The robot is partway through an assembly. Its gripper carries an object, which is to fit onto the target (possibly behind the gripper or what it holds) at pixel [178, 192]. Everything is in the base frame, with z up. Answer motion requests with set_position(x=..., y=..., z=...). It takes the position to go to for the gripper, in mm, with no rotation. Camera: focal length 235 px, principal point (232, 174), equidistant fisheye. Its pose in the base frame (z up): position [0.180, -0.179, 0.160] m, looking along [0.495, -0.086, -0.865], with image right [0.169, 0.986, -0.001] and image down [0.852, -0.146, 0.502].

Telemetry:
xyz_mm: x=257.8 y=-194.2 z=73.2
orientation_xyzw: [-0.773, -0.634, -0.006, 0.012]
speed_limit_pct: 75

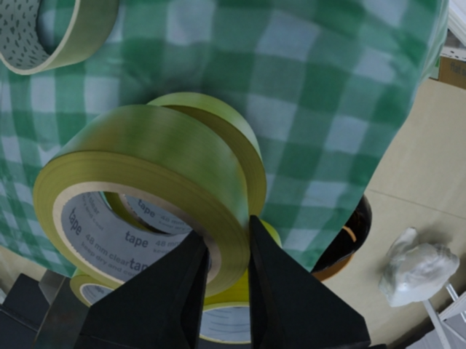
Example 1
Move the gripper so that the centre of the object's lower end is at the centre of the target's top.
set_position(x=266.1, y=-182.9, z=63.9)
